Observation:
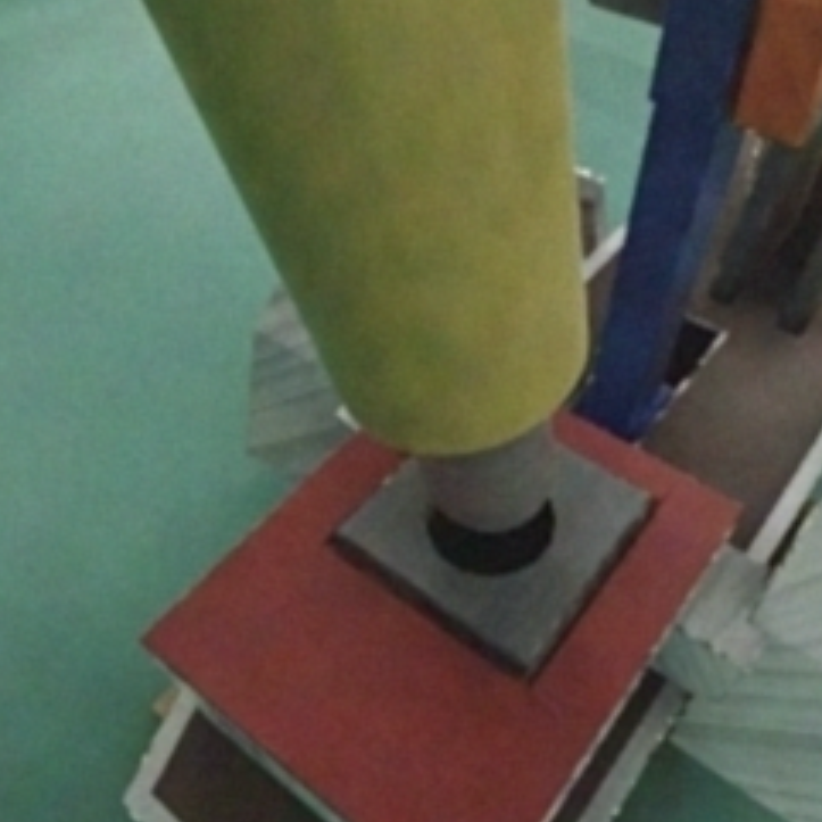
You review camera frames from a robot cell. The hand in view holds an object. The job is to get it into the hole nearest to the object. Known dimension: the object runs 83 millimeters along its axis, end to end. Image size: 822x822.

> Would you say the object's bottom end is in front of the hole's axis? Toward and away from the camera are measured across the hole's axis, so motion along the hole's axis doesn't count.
No

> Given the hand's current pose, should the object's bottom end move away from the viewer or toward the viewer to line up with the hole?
Toward

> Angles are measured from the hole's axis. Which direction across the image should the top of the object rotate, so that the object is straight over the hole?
Right

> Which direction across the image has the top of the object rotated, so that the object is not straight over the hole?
Left

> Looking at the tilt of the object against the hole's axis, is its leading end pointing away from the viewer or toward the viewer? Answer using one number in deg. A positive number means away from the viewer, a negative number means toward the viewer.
2

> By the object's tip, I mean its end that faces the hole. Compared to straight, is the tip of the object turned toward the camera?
No

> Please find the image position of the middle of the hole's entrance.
[490, 518]

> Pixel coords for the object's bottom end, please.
[495, 486]

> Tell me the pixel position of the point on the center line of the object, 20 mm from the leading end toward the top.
[461, 362]

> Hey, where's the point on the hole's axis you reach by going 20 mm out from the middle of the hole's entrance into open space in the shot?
[499, 400]

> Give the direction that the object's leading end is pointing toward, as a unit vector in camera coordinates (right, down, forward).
[0.22, 0.54, 0.81]

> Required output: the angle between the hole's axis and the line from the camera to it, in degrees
32

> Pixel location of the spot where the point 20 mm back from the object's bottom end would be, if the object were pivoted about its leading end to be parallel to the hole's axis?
[506, 356]

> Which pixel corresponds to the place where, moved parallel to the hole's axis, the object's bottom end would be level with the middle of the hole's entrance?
[494, 505]

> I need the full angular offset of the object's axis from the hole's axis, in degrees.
11
